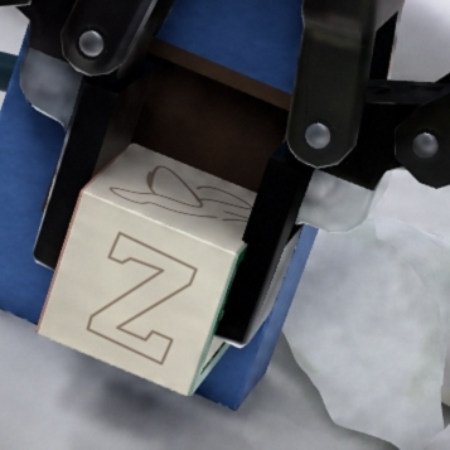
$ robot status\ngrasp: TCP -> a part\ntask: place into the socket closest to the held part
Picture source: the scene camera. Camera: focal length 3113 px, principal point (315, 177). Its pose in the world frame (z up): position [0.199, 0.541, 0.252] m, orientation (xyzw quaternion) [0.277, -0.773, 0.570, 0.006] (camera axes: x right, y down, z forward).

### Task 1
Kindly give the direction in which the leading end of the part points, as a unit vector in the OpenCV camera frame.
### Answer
[0.24, -0.30, 0.92]
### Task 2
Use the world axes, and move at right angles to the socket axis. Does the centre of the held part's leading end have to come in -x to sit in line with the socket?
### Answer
no
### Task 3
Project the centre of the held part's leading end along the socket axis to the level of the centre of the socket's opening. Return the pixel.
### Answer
(193, 230)
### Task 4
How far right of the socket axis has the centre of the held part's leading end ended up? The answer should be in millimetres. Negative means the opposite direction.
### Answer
3.4
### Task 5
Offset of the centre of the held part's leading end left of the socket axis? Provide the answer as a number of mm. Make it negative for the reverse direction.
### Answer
-3.4
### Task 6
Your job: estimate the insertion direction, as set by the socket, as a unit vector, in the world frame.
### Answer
[0.20, -0.98, 0.00]
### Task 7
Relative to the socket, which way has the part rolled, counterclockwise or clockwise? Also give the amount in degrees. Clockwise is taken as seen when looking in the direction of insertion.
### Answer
1 degree counterclockwise
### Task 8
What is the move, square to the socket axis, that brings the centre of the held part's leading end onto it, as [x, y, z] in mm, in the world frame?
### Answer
[7.6, 1.5, 11.7]
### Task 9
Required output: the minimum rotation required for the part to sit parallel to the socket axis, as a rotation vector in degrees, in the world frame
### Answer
[1, 0, -1]
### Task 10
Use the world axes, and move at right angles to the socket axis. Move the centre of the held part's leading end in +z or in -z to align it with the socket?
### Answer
+z
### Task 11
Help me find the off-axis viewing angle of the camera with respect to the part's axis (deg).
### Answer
25
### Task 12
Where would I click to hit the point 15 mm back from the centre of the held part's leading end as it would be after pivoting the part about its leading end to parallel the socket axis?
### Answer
(158, 265)
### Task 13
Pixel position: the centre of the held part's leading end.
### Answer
(182, 241)
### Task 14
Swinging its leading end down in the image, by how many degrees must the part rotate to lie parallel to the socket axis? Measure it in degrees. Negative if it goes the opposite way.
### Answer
1
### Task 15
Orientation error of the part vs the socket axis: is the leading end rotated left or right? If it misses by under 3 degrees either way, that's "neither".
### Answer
neither
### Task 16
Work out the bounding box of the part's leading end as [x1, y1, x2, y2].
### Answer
[85, 140, 282, 340]
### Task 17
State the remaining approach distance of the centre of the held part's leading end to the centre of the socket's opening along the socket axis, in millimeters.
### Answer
7.2 mm
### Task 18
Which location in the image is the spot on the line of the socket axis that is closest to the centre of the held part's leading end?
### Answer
(164, 169)
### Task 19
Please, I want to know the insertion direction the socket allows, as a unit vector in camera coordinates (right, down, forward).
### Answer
[0.25, -0.28, 0.93]
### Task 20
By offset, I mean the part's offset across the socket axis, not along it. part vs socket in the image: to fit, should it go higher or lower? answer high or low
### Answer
high
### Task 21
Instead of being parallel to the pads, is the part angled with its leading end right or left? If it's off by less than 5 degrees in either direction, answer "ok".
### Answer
ok
